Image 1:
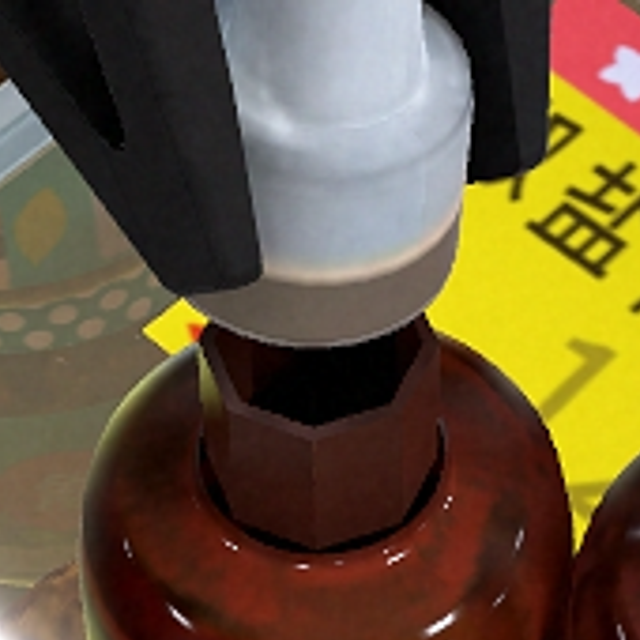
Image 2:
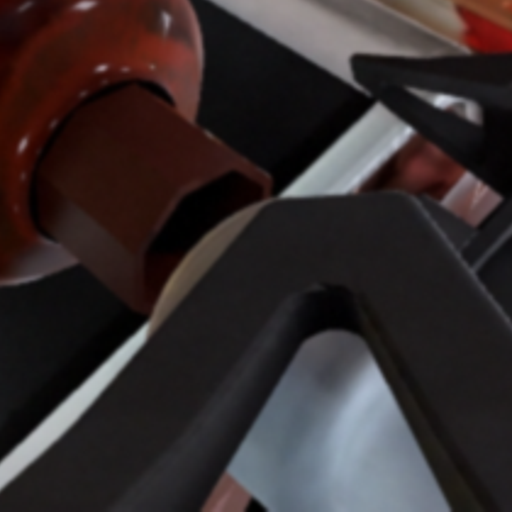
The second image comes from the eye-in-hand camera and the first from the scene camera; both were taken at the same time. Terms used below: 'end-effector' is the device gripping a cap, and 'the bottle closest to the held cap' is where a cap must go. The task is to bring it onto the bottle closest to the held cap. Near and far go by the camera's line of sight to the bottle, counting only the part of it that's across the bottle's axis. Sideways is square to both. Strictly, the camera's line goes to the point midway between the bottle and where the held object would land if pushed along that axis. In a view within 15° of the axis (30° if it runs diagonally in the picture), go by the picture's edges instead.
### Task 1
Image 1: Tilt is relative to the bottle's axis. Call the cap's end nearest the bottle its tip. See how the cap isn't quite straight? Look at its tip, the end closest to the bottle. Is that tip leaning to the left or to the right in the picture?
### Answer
Left
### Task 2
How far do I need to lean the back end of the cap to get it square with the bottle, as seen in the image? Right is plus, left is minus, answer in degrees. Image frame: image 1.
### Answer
-5°
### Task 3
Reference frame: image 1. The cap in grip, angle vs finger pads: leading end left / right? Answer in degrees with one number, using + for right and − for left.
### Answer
1
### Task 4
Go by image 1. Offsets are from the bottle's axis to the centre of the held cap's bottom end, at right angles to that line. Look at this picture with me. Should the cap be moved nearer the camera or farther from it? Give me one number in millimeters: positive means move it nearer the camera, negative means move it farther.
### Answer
+3.4 mm
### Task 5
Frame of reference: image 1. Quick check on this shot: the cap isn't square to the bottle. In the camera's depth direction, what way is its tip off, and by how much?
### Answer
Toward the camera, 7°
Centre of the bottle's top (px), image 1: [317, 341]
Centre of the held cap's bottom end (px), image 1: [303, 240]
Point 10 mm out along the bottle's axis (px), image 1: [315, 276]
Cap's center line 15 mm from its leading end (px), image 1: [315, 119]
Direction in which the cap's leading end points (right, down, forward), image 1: [0.01, 0.63, 0.77]
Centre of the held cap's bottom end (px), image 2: [248, 310]
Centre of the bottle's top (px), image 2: [204, 243]
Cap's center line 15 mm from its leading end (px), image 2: [344, 390]
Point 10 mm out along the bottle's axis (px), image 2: [265, 292]
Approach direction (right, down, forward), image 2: [-0.64, -0.49, 0.59]
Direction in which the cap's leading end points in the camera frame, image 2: [-0.57, -0.42, 0.71]
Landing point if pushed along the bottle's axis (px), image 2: [181, 255]
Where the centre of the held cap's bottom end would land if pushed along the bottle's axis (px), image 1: [306, 311]
